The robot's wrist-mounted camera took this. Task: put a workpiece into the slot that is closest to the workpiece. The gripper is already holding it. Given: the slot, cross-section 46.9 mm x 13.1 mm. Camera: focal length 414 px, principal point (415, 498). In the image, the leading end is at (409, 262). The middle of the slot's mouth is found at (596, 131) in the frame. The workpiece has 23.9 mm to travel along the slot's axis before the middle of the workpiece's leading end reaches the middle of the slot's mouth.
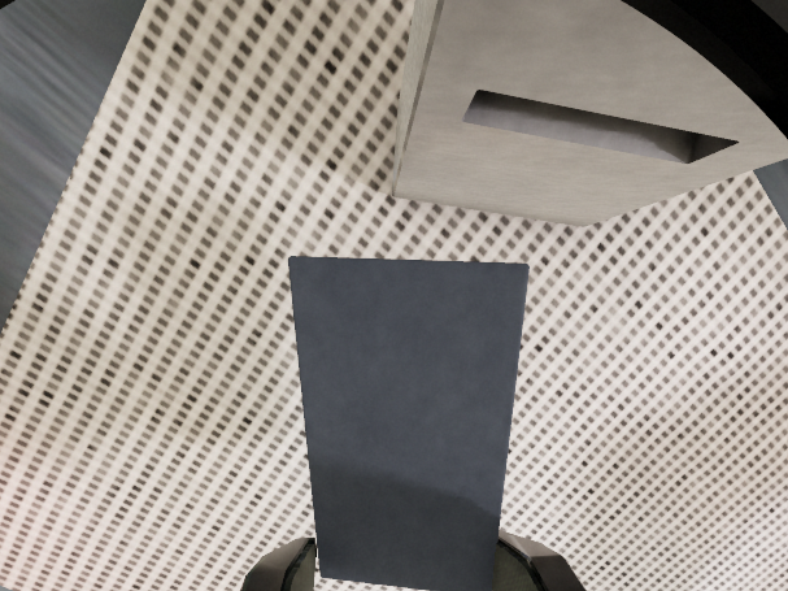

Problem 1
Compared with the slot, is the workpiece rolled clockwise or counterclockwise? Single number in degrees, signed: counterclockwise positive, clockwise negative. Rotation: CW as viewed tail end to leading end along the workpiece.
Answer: 14

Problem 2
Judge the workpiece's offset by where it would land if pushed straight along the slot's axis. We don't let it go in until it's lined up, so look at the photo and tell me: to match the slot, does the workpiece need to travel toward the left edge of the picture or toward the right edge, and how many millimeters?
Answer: Toward the right edge, 30.6 mm

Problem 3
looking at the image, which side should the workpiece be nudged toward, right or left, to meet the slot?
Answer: right

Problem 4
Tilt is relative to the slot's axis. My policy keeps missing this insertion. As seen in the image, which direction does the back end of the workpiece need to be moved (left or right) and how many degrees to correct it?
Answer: Left, 4 degrees

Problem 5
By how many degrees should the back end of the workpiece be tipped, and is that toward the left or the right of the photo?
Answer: 4°, toward the left.

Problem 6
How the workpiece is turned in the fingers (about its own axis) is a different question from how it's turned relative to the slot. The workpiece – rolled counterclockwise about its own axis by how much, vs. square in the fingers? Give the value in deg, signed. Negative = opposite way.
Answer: 13

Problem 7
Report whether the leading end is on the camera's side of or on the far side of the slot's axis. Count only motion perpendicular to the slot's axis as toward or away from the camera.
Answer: Camera's side

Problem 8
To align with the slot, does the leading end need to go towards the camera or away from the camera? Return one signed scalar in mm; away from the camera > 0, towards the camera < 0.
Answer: 5.1

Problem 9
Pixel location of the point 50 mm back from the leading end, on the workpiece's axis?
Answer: (403, 493)

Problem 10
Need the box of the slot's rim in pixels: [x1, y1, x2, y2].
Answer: [460, 89, 741, 164]

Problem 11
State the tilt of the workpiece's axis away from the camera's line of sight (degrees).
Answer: 85 degrees

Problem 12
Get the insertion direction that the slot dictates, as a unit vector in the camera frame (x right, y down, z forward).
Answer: [0.11, -0.90, -0.42]

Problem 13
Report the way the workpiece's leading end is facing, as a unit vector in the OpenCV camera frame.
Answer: [0.04, -0.91, -0.42]

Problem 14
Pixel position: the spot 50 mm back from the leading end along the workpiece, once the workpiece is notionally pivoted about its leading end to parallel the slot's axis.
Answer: (388, 492)

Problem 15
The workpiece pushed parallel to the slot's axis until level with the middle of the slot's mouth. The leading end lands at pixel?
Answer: (423, 104)
